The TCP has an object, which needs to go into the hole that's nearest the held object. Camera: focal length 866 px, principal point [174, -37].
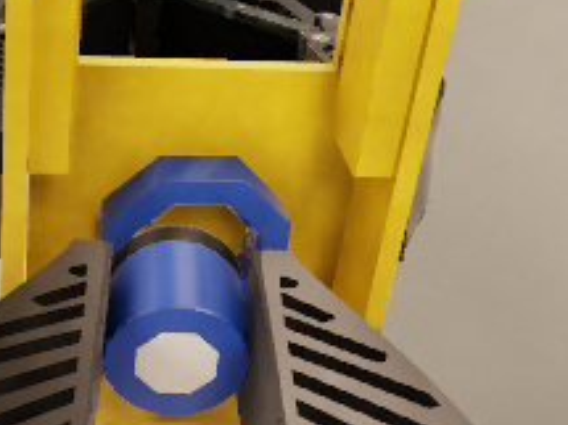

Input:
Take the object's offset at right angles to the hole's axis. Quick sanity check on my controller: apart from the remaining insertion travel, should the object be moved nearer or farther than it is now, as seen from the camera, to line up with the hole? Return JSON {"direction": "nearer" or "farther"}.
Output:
{"direction": "farther"}
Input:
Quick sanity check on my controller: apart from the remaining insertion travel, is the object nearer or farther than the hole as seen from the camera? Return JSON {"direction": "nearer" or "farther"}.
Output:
{"direction": "nearer"}
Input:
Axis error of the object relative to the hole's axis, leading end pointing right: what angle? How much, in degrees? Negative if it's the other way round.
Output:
6
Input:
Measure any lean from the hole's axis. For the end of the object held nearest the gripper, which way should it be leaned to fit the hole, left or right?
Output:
right
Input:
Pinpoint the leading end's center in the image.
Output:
[174, 268]
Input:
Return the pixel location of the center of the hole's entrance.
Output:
[194, 258]
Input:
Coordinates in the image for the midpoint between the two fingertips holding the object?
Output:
[175, 314]
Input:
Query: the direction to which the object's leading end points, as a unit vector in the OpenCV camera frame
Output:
[-0.02, -0.39, 0.92]
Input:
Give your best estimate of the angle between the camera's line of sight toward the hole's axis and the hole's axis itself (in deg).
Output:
42
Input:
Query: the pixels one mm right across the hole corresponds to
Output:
5.2
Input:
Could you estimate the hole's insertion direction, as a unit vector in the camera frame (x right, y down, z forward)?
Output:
[-0.11, -0.38, 0.92]
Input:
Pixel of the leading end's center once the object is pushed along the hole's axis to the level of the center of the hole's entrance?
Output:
[164, 208]
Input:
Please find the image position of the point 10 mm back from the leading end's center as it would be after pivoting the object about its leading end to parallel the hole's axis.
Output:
[181, 313]
